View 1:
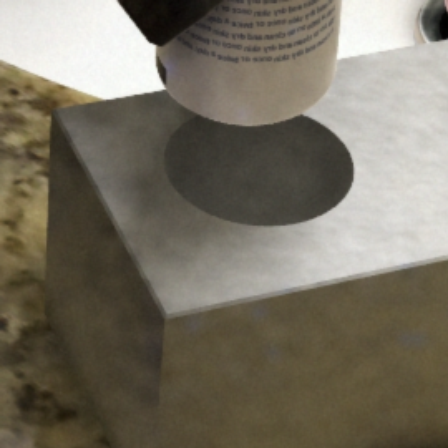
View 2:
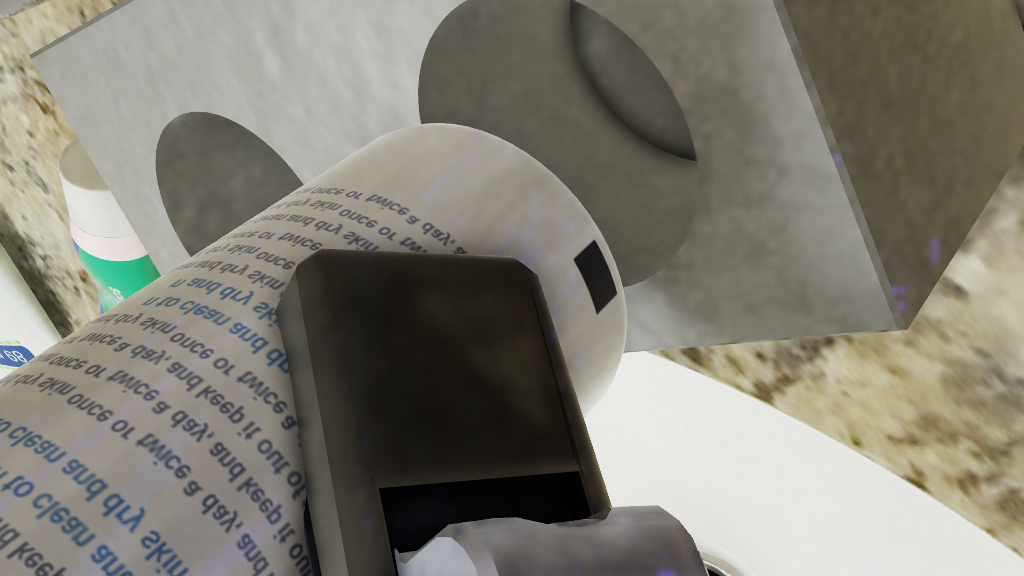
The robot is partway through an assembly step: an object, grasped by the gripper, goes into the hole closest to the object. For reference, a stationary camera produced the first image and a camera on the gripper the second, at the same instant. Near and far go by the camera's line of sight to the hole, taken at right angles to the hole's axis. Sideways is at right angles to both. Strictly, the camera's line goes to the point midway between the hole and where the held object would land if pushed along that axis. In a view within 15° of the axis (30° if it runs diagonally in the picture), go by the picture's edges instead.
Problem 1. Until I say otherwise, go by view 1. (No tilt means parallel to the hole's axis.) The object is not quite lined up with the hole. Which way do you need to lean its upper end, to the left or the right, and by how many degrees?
To the right, 2°

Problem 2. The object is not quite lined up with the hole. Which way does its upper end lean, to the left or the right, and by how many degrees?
To the left, 2°

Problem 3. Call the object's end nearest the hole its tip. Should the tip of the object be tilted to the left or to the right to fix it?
The tip should be tilted to the left.

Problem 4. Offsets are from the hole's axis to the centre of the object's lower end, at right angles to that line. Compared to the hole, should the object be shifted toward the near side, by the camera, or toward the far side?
Toward the near side, 4.3 mm.

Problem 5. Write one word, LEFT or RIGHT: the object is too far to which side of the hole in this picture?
LEFT

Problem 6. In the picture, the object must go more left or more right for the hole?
More right

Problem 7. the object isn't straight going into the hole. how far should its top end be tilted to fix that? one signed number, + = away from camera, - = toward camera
+3°

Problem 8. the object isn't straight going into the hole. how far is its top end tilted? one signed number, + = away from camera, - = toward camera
-3°
